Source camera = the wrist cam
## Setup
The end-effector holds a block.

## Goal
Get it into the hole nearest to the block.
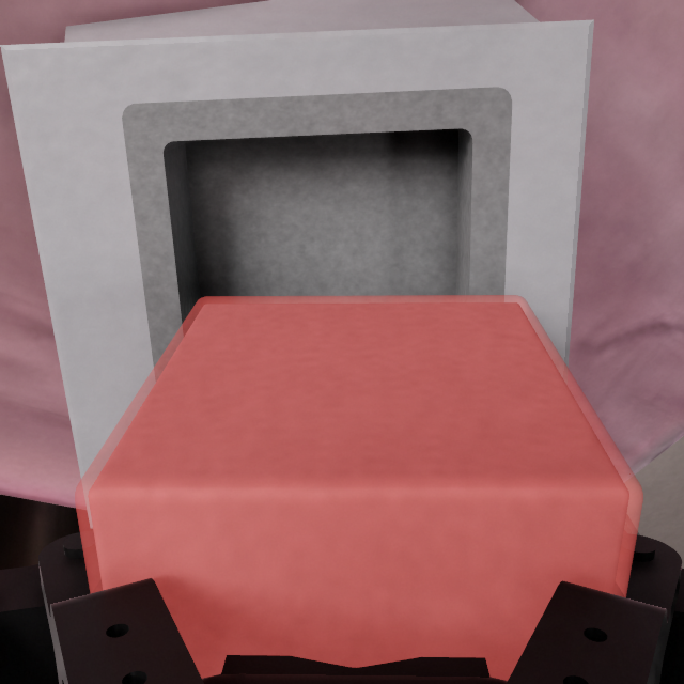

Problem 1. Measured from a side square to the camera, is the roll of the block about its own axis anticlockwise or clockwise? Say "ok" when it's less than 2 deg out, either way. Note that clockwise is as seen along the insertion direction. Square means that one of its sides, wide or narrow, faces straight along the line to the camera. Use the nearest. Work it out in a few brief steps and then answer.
Across its leading end, its midline runs from [207, 436] to [512, 438]
Square to the camera, that would run from [207, 436] to [512, 439]
So it's rolled about 0°
Answer: ok
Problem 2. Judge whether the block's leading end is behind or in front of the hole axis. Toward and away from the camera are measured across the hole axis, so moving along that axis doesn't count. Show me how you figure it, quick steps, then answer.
Leading end at [359, 437], hole at [322, 286]
Gap along the axis ≈ 24.3 mm
Pushed straight in, it lands at [358, 394]
Its miss has a component of 105.9 px away from the viewer
Scale that way ≈ 3.69 px/mm
Offset = 105.9 / 3.69 = 28.7 mm
Answer: Behind
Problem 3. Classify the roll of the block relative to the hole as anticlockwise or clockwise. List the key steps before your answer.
Across its leading end, its midline runs from [207, 436] to [512, 438]
Matched to the hole, that would run from [208, 440] to [512, 434]
So it's rolled about 2° clockwise
Answer: Clockwise
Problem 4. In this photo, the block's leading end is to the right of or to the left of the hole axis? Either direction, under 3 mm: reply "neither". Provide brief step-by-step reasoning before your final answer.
Leading end at [359, 437], hole at [322, 286]
Gap along the axis ≈ 24.3 mm
Pushed straight in, it lands at [358, 394]
Its miss has a component of 40.3 px to the right
Scale that way ≈ 3.93 px/mm
Offset = 40.3 / 3.93 = 10.3 mm
Answer: Right
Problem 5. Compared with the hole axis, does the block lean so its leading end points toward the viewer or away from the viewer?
Toward
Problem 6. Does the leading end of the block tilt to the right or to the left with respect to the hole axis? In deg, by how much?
Right, 1 deg
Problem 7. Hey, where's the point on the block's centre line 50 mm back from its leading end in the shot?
[358, 593]
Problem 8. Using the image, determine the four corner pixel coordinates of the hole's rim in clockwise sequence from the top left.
[159, 140], [473, 128], [466, 414], [193, 422]
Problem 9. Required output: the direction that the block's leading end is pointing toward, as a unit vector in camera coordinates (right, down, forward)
[0.03, -0.39, 0.92]
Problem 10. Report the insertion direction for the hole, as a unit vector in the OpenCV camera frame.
[0.01, -0.34, 0.94]
